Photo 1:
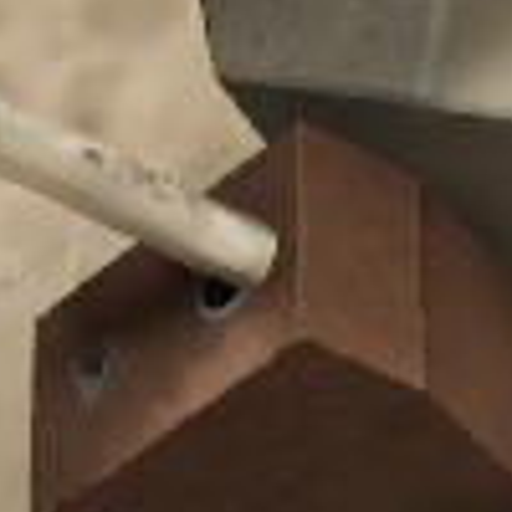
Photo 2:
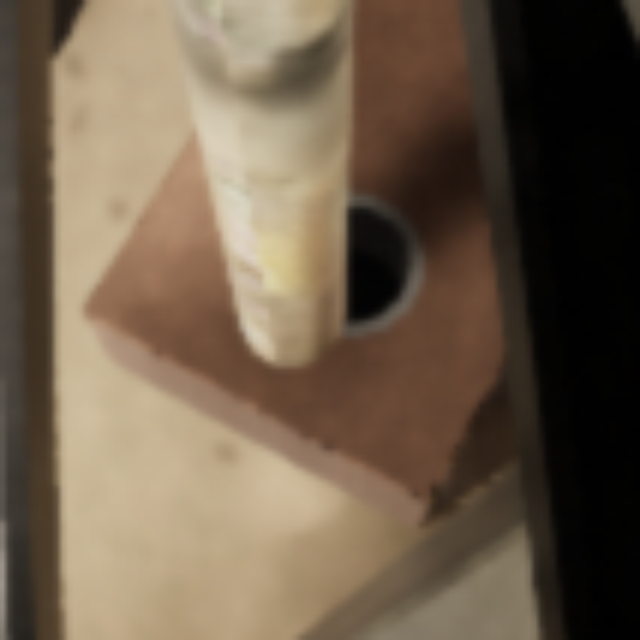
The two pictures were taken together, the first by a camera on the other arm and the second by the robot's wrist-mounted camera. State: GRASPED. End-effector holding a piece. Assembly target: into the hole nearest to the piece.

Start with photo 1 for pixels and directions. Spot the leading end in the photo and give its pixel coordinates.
(254, 258)
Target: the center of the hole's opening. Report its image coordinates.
(226, 271)
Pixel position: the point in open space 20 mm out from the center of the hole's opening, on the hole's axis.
(149, 236)
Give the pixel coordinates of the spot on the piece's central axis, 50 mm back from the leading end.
(56, 162)
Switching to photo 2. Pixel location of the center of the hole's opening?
(348, 263)
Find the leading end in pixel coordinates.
(292, 316)
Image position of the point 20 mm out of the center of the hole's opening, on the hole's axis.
(349, 220)
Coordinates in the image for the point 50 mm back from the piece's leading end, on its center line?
(284, 207)
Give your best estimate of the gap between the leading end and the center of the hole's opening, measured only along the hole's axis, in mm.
1.0 mm
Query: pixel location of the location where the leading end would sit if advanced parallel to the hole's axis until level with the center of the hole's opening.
(292, 318)
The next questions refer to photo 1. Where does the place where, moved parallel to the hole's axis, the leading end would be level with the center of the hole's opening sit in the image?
(258, 260)
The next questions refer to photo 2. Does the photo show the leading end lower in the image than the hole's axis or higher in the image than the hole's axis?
lower
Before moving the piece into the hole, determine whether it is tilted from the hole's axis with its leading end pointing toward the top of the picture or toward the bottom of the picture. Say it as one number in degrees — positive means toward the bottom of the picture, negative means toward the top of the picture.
-1
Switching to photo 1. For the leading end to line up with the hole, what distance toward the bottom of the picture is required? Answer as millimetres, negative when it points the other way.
4.7
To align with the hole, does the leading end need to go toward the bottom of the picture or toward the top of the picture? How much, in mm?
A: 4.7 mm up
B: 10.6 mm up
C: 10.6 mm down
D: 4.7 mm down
D
